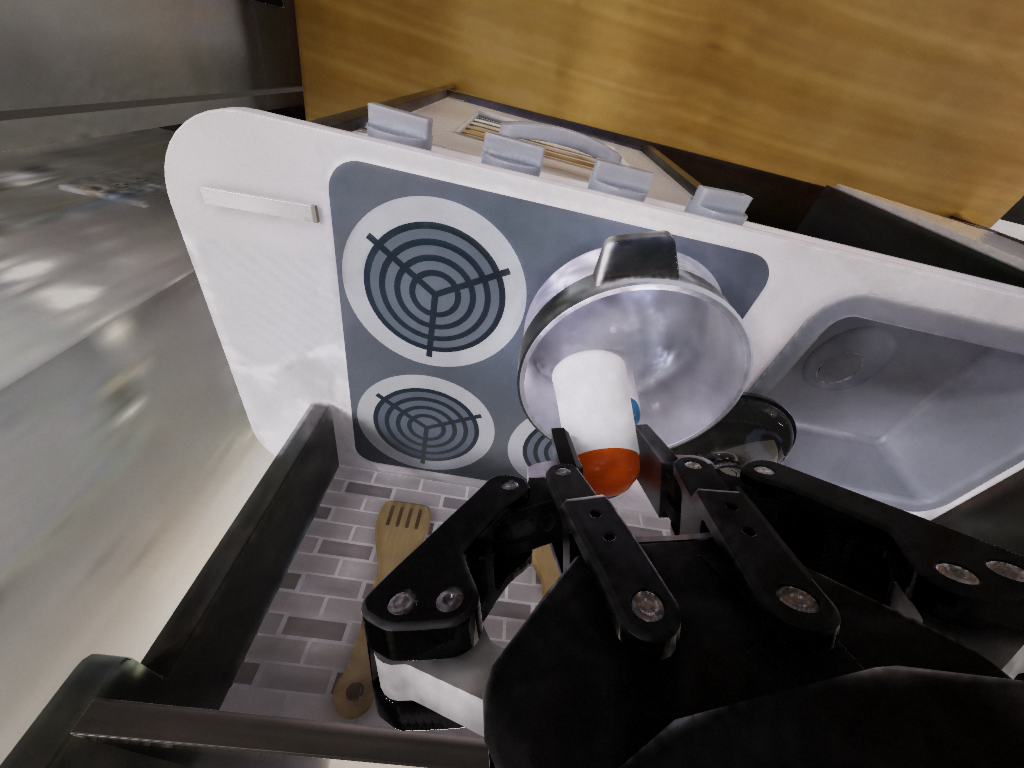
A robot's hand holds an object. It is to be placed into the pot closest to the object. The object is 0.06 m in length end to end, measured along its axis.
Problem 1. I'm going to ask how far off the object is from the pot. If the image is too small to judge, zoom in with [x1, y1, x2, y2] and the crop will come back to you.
[280, 120, 860, 700]
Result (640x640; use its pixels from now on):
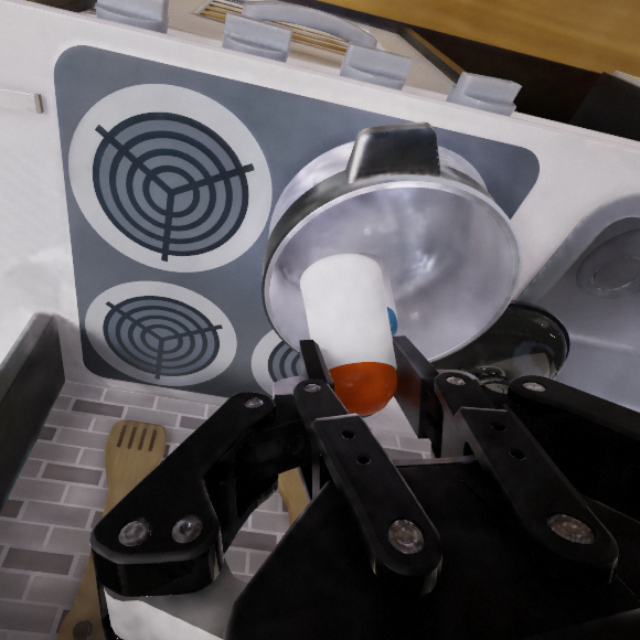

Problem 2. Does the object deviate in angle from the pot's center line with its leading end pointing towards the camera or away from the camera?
Towards

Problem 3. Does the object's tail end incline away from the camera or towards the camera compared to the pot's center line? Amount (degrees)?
Away, 20°

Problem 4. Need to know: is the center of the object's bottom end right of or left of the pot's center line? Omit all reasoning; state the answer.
Left

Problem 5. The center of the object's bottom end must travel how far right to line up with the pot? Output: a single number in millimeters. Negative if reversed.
18.1

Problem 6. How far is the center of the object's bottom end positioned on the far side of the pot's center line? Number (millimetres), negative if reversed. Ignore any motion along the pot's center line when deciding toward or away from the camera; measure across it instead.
-32.4

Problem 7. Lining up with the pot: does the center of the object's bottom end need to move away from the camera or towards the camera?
Away

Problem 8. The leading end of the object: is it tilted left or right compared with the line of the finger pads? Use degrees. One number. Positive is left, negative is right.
0
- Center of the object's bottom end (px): (339, 273)
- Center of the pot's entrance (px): (385, 294)
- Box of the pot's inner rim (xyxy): [269, 187, 513, 369]
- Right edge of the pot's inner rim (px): (513, 268)
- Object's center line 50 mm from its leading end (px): (358, 386)
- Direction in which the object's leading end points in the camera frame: [-0.04, -0.86, 0.51]
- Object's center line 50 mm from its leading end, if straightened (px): (354, 363)
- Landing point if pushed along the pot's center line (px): (335, 252)
